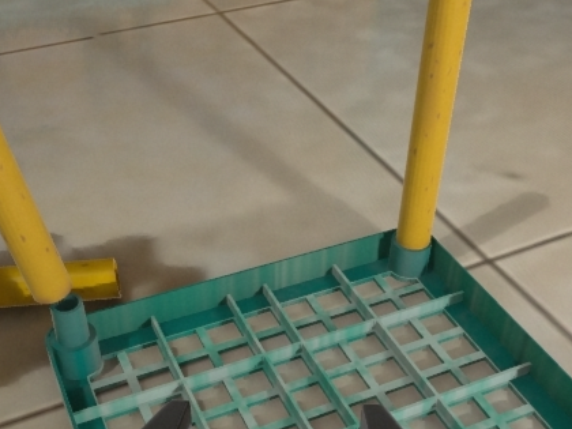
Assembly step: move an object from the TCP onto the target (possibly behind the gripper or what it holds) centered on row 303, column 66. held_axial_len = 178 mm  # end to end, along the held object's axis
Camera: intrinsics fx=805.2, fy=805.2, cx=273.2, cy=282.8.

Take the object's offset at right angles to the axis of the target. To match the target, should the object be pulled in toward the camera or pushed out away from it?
Pulled in
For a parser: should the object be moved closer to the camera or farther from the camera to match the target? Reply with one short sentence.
It should be moved closer to the camera.
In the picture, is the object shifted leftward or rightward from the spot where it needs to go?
It's shifted leftward.
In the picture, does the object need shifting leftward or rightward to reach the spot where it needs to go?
It needs shifting rightward.
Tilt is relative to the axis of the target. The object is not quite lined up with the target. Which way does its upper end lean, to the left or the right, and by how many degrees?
To the left, 10°
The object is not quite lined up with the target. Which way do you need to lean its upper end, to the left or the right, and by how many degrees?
To the right, 10°
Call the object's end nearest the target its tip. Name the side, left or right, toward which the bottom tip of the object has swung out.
right
